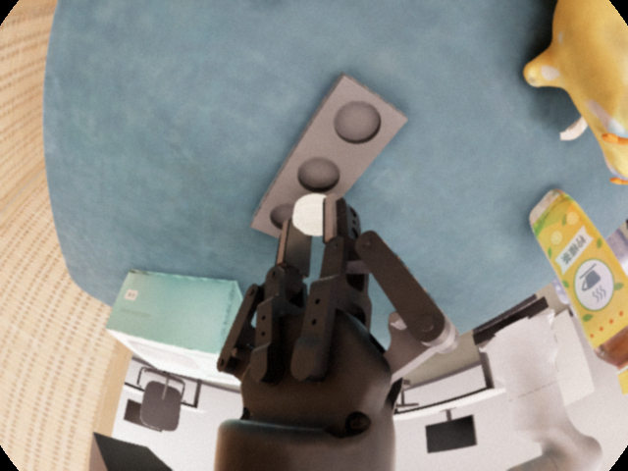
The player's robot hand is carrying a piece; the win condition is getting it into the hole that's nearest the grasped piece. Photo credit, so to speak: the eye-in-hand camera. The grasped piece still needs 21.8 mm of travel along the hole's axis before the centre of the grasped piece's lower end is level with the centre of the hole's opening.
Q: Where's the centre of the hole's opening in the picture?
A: (318, 175)

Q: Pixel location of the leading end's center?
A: (315, 209)

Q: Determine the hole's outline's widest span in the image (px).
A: 43

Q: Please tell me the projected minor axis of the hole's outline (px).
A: 36

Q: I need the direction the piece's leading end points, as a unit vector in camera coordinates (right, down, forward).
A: [0.03, -0.77, 0.64]

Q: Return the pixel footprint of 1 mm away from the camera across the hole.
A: 1.2

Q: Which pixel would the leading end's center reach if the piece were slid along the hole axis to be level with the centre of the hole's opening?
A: (316, 190)

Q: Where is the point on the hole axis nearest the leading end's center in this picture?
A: (318, 193)

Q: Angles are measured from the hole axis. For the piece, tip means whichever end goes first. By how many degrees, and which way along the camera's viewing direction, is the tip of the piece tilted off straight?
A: 5° toward the camera

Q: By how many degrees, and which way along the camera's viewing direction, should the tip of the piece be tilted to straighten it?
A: 5° away from the camera

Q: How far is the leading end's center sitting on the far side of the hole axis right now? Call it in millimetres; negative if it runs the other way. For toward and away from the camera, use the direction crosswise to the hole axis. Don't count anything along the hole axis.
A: +12.8

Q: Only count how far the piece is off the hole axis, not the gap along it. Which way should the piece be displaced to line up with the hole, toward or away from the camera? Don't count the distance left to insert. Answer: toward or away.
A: toward

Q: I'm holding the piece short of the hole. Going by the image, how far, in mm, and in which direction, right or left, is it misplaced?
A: 1.2 mm, left

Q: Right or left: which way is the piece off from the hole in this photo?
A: It's off to the left.
